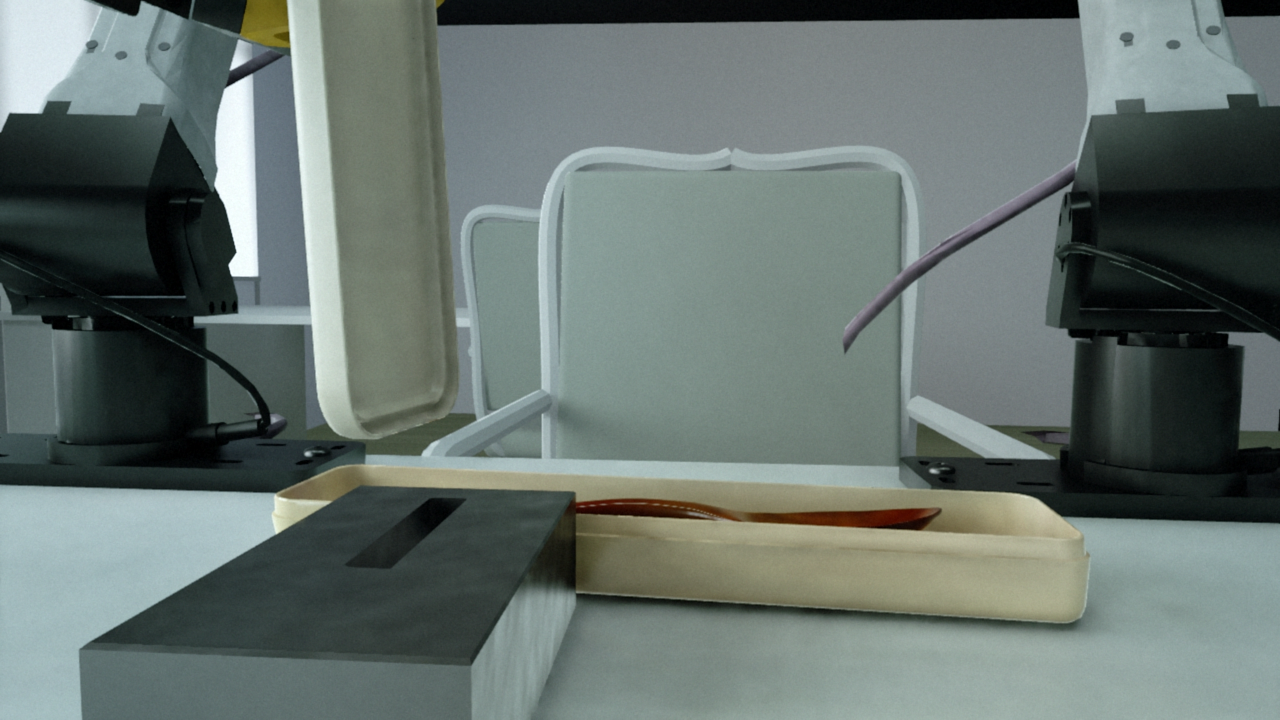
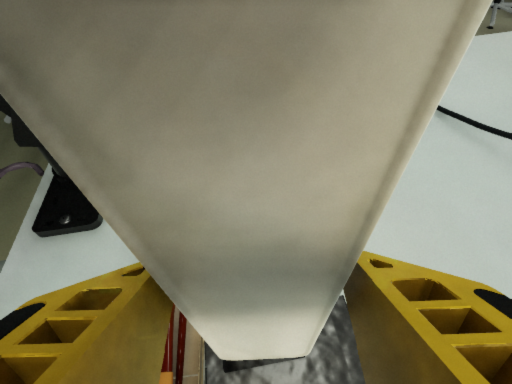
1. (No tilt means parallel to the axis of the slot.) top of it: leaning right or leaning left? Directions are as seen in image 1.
left

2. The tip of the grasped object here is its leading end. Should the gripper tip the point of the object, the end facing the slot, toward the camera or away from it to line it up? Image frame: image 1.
Away from it

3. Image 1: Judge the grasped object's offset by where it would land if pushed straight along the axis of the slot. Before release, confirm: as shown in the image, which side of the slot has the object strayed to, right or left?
Left

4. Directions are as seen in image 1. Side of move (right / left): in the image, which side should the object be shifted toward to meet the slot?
Right
